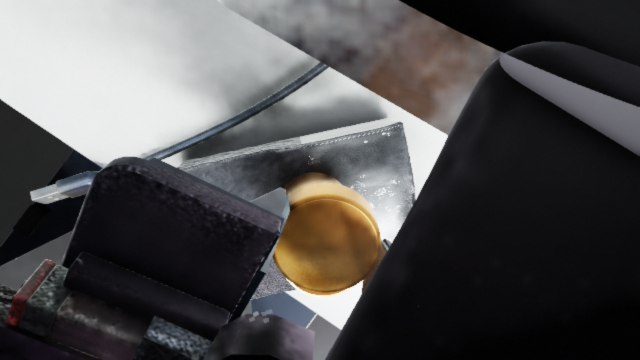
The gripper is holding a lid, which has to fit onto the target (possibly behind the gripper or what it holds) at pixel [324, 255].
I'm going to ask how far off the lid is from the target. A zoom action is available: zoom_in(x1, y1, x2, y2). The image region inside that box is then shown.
zoom_in(200, 100, 440, 340)
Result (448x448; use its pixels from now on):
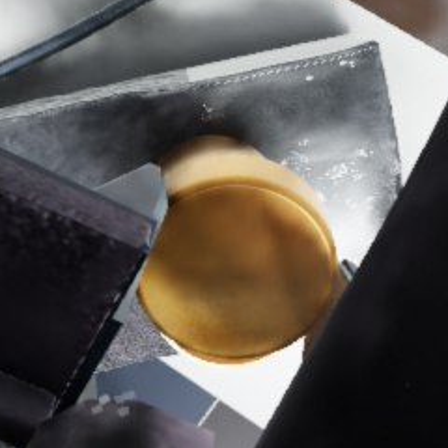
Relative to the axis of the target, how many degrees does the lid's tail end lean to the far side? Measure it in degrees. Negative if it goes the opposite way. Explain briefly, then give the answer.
If it were straight, the lid would be seen about 18° from end-on
It's seen about 27° from end-on
Its tail end leans 27 - 18 = 9° to the far side, so its leading end points to the near side
So: 9
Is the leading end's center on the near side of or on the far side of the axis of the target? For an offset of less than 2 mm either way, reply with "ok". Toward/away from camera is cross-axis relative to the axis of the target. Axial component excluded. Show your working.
Leading end at [234, 244], target at [232, 289]
Gap along the axis ≈ 5.6 mm
Pushed straight on, it lands at [231, 235]
Its miss has a component of 52.6 px to the near side
Scale that way ≈ 5.36 px/mm
Offset = 52.6 / 5.36 = 9.8 mm
So: near side
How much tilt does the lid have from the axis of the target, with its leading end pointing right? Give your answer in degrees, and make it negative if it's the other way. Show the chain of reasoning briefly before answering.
Leading end at [234, 244]
10 mm back along its center line: [234, 273]
If it were straight, that would be at [239, 263]
The difference has a component of 6.7 px left
At about 6.24 px/mm, that's 6.7 / 6.24 = 1.1 mm
Its tail end leans asin(1.1 / 10) = 6° that way, so its leading end points right
So: 6
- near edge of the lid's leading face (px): [210, 156]
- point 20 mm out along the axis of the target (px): [243, 333]
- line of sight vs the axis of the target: 21 degrees
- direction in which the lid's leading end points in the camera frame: [0.00, -0.36, 0.93]
